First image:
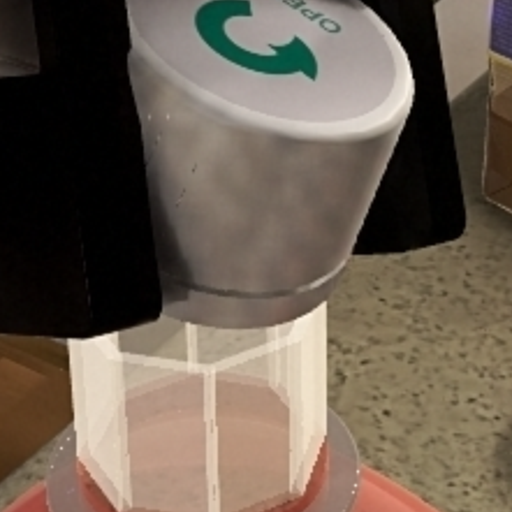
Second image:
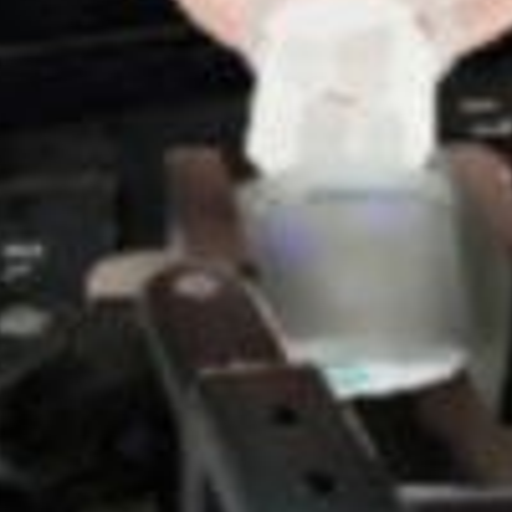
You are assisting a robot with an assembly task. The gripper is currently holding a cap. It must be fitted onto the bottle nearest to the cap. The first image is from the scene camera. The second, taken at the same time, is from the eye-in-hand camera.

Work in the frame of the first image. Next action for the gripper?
Tilt the cap's back end 18° left and 7° farther from the camera, pivoting on its leading end. Then guide it straight on.
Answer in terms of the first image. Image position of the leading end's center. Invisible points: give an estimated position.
(193, 216)
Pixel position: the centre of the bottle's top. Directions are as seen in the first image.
(196, 292)
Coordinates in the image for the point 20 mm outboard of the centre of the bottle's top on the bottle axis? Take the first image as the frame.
(191, 122)
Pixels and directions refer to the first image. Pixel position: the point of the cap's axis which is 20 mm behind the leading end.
(254, 57)
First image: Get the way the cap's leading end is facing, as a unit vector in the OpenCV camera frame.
[-0.34, 0.80, 0.50]
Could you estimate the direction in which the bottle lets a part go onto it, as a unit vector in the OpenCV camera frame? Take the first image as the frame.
[-0.02, 0.89, 0.46]
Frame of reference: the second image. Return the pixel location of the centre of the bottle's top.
(337, 150)
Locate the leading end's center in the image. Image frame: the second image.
(332, 203)
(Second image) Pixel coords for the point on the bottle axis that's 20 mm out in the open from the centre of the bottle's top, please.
(329, 267)
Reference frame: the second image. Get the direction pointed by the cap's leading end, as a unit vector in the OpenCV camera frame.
[-0.03, -0.90, 0.43]
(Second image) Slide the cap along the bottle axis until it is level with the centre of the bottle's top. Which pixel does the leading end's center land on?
(335, 150)
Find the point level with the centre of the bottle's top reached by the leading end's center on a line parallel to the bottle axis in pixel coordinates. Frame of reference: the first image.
(195, 294)
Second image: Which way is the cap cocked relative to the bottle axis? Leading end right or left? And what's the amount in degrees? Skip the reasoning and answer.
Left, 9°
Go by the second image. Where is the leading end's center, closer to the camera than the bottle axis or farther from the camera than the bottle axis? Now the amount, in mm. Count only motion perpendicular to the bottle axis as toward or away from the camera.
Farther, 0.1 mm
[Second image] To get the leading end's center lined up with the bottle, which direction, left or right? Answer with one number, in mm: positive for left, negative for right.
-0.2
